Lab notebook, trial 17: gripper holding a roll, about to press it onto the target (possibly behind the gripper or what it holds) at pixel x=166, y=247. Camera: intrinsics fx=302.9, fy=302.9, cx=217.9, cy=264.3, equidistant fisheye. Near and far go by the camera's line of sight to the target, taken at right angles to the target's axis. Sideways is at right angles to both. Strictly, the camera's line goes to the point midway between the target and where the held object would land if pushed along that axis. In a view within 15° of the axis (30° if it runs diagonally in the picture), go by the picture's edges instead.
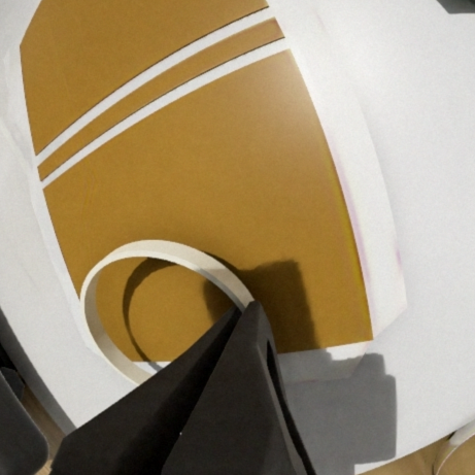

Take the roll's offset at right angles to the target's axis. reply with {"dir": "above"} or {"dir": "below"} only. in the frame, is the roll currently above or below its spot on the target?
{"dir": "below"}

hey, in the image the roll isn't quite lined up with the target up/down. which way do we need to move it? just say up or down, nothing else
up

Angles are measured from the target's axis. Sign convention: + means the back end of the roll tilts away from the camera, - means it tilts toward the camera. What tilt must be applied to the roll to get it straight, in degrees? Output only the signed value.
+1.9

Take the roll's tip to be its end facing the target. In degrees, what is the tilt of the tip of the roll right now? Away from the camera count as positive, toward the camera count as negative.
+1.9°

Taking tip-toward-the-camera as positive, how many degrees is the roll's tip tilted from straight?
-1.9 degrees

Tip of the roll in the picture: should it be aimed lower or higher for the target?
lower

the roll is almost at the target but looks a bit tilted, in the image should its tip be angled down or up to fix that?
its tip should be angled down.

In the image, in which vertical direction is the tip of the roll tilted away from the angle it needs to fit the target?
Up
